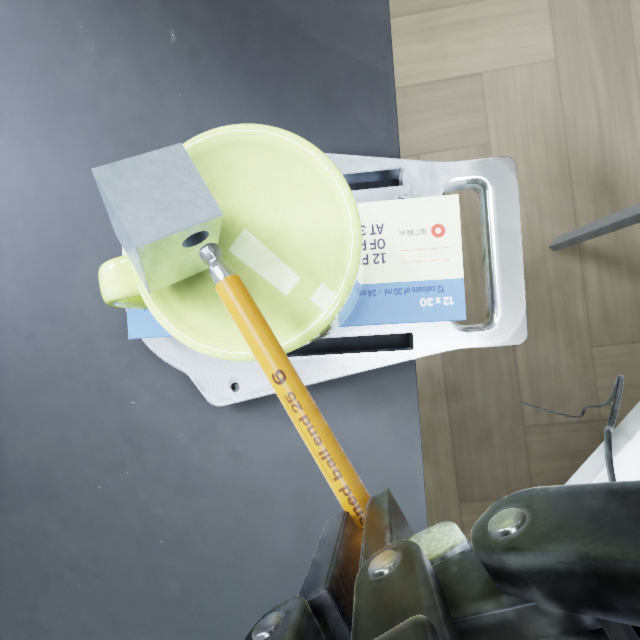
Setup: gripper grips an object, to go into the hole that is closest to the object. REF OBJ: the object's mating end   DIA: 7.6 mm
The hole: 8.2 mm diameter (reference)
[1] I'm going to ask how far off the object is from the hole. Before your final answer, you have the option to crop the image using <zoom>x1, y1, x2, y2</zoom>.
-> <zoom>140, 210, 260, 330</zoom>
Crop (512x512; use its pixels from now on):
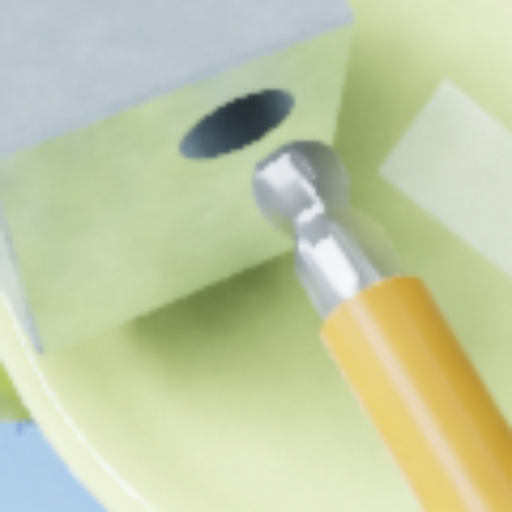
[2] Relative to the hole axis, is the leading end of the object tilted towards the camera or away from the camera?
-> Away
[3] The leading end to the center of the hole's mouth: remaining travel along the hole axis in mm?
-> 3.4 mm
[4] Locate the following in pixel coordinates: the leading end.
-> x=285, y=159
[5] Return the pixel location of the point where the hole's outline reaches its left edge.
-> x=181, y=154
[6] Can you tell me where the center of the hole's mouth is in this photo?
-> x=237, y=125
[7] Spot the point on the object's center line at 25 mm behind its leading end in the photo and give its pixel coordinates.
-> x=472, y=479
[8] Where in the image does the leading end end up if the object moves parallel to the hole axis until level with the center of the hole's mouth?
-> x=259, y=115
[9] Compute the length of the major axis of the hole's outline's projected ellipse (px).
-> 126 px
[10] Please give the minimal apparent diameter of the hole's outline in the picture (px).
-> 47 px
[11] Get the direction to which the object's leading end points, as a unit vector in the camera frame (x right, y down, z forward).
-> [-0.52, -0.85, 0.13]
